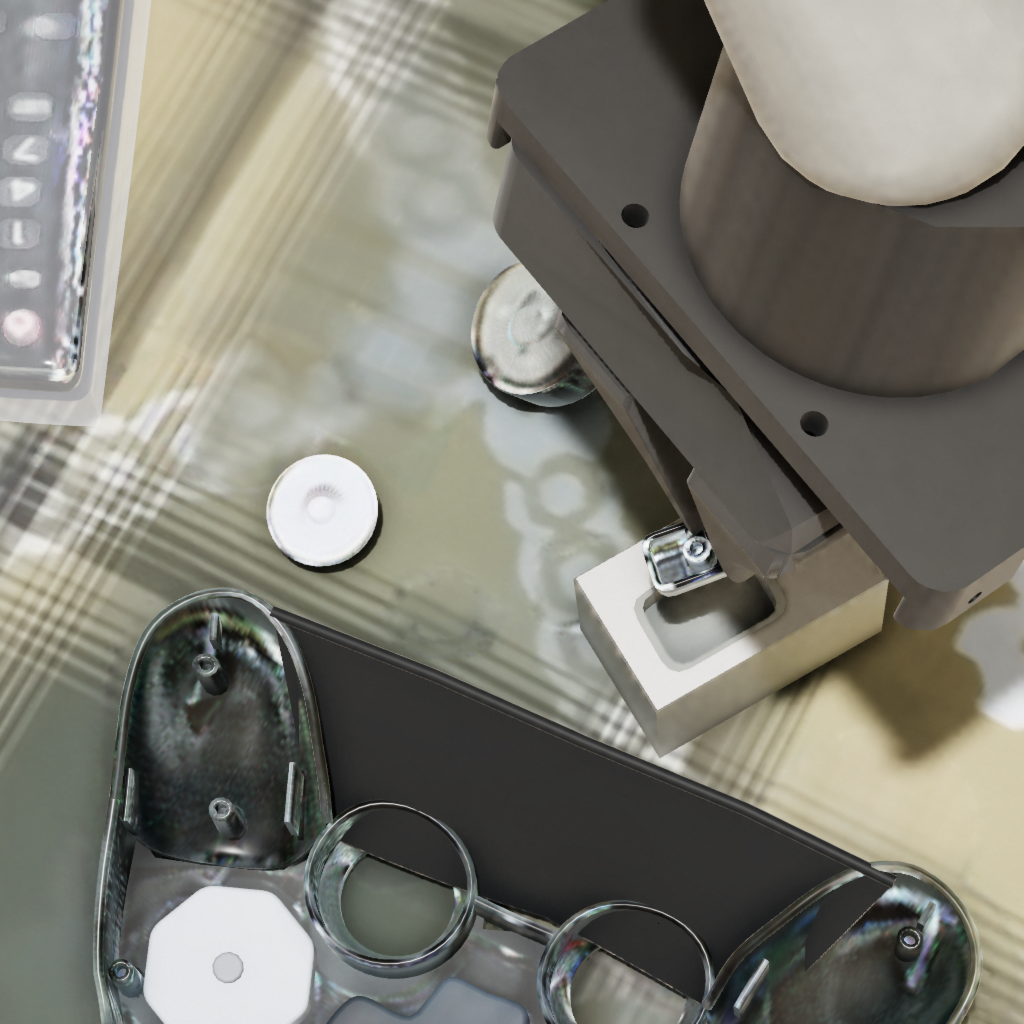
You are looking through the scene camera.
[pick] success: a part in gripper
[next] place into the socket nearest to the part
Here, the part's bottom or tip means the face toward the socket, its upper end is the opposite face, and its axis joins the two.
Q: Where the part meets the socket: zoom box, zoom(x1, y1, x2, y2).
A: zoom(570, 450, 860, 740)
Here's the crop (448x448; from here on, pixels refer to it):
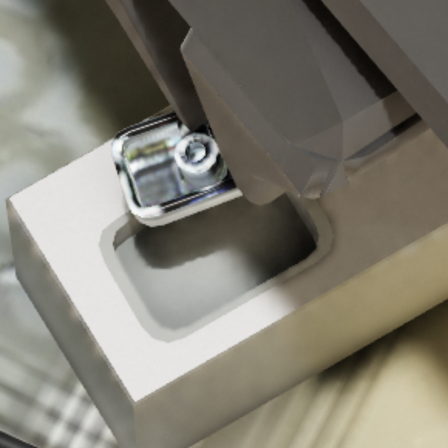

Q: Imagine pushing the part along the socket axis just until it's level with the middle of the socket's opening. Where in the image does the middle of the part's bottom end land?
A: (209, 224)

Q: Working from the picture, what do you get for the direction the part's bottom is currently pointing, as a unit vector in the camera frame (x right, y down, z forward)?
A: [0.20, 0.26, 0.94]

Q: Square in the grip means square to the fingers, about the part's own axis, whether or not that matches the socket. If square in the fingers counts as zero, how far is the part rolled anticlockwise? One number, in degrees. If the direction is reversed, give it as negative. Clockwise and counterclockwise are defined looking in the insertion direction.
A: -20

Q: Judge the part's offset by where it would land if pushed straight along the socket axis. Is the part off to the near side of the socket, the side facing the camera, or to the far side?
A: far

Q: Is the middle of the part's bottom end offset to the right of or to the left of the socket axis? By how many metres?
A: 0.0006 m left

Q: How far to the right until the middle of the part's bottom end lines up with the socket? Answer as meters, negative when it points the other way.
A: 0.0006

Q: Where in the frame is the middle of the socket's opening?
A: (214, 239)

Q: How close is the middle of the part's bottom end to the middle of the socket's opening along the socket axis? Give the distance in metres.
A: 0.0229 m

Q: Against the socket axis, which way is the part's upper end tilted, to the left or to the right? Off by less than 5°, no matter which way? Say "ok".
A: left

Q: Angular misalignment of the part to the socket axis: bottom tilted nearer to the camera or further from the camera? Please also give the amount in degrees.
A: 4° further

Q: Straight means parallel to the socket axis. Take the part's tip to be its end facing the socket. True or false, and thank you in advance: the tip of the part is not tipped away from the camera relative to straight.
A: False

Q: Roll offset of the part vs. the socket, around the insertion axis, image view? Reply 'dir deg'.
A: cw 13

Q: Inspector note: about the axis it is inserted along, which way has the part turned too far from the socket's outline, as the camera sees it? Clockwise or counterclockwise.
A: clockwise

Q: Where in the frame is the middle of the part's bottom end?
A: (207, 160)

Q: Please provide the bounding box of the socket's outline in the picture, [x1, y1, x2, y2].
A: [99, 140, 330, 339]

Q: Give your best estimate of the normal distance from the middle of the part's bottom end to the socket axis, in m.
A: 0.0018
